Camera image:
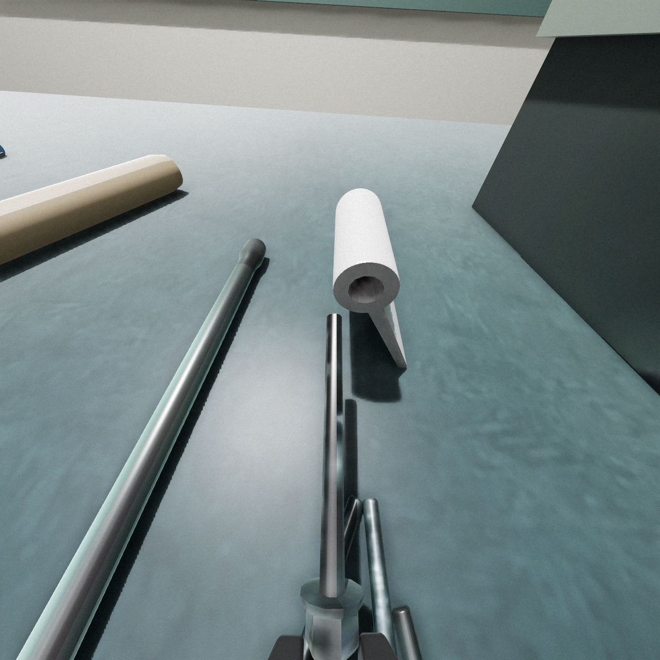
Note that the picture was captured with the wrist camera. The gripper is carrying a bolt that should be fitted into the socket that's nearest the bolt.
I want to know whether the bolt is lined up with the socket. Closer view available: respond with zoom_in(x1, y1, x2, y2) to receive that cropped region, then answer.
zoom_in(250, 260, 470, 480)
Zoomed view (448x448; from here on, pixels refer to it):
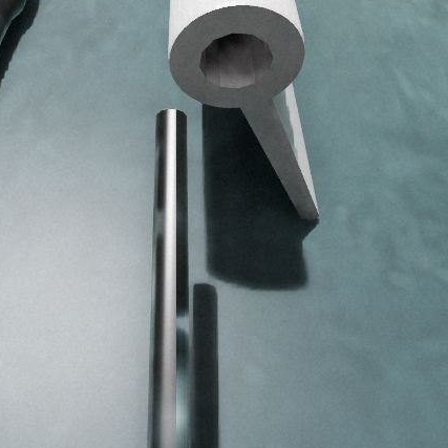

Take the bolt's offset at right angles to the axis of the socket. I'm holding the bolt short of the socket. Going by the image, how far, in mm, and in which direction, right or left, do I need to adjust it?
9 mm, right

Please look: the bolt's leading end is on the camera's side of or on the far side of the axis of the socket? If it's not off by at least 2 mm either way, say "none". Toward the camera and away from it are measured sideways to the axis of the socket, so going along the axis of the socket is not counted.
far side

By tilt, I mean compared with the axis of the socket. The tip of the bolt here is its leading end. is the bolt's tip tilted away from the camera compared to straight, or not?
no
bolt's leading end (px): (171,114)
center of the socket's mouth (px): (235,62)
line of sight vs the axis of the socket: 42 degrees
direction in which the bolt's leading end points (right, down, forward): [0.02, -0.87, 0.48]
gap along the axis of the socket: 4 mm
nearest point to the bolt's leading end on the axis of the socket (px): (237,83)
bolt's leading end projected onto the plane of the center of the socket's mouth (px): (171,93)
